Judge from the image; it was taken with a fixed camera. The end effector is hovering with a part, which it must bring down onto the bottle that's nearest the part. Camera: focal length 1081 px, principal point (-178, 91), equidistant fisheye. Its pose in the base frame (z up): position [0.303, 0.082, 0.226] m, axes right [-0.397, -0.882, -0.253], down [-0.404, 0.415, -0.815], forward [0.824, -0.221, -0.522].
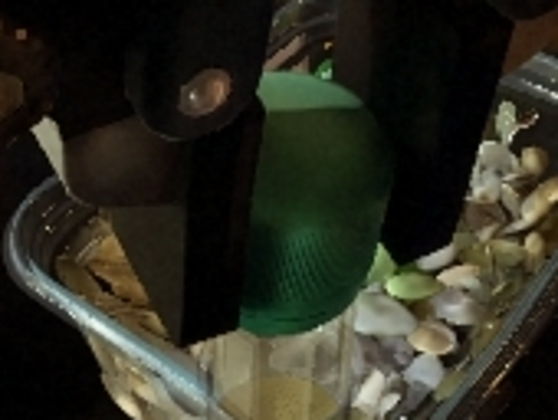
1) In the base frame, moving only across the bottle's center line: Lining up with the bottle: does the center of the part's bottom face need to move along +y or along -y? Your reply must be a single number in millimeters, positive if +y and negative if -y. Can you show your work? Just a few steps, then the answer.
Move right ≈ 1.7 mm, along [-0.69, -0.72, 0.00]
Move to the far side ≈ 0.6 mm, along [0.72, -0.69, 0.00]
y: 1.7 × -0.72 + 0.6 × -0.69 = -1.6 mm
Answer: -1.6
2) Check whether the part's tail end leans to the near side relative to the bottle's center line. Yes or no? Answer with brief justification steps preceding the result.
If it were straight, the part would be seen about 46° from end-on
It's seen about 37° from end-on
Its tail end leans 46 - 37 = 9° to the near side, so its leading end points to the far side
Answer: yes
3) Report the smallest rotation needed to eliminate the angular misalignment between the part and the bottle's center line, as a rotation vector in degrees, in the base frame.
[2, 11, 0]
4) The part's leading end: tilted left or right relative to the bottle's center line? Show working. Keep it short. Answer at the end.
Leading end at (273, 254)
20 mm back along its center line: (290, 148)
If it were straight, that would be at (273, 129)
The difference has a component of 17.2 px right
At about 8.46 px/mm, that's 17.2 / 8.46 = 2.0 mm
Its tail end leans asin(2.0 / 20) = 6° that way, so its leading end points left
Answer: left
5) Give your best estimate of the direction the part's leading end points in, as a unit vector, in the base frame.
[0.18, -0.04, -0.98]
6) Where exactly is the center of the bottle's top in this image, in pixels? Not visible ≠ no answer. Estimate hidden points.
(284, 291)
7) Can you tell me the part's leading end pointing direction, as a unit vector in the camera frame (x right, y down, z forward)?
[0.21, 0.71, 0.67]
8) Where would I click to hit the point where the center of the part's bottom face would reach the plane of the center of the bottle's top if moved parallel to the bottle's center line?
(272, 294)
